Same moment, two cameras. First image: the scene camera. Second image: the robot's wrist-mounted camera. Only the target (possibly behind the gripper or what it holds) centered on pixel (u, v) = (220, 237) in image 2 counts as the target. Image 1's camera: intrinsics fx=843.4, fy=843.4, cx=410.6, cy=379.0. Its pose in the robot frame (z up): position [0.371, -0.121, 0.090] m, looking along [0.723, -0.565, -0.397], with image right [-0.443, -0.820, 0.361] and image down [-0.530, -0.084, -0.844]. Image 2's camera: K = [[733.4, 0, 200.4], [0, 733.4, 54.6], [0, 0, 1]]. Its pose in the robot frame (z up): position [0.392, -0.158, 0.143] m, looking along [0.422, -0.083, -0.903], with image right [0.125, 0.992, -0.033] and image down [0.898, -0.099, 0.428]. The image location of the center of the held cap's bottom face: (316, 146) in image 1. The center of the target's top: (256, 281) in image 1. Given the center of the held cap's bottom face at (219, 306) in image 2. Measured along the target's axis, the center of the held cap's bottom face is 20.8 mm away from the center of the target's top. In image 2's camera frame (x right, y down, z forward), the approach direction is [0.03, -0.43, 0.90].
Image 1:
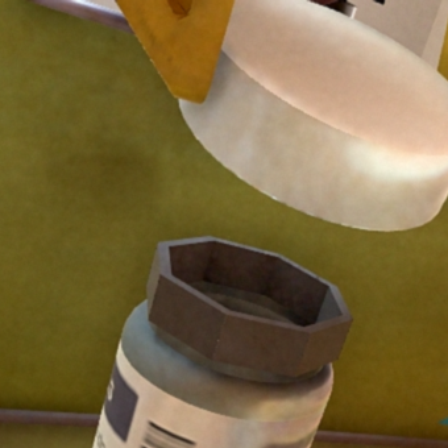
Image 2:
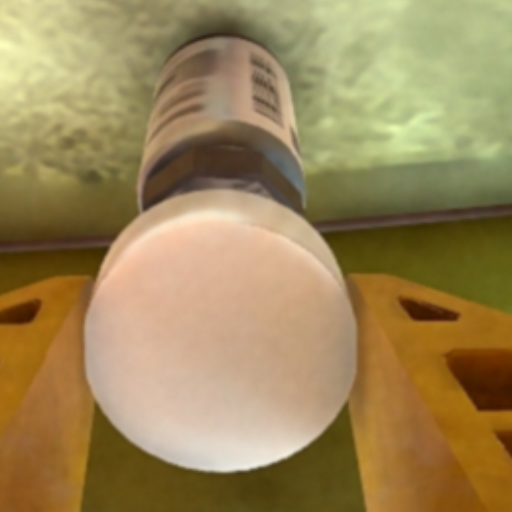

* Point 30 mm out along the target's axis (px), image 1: (328, 59)
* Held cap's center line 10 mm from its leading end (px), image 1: (348, 70)
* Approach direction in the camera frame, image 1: [-0.36, 0.84, 0.40]
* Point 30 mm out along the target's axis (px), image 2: (218, 395)
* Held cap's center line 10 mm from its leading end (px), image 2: (219, 350)
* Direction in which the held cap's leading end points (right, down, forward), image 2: [0.02, -0.19, 0.98]
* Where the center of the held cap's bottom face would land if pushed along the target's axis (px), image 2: (221, 209)
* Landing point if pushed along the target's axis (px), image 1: (265, 299)
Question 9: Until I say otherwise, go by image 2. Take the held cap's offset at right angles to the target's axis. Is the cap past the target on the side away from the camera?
No
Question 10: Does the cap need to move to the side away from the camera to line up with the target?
Yes
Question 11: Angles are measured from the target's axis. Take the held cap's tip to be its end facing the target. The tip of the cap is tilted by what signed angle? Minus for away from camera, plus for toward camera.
-14°
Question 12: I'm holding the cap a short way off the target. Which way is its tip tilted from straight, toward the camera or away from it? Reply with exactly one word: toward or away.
away
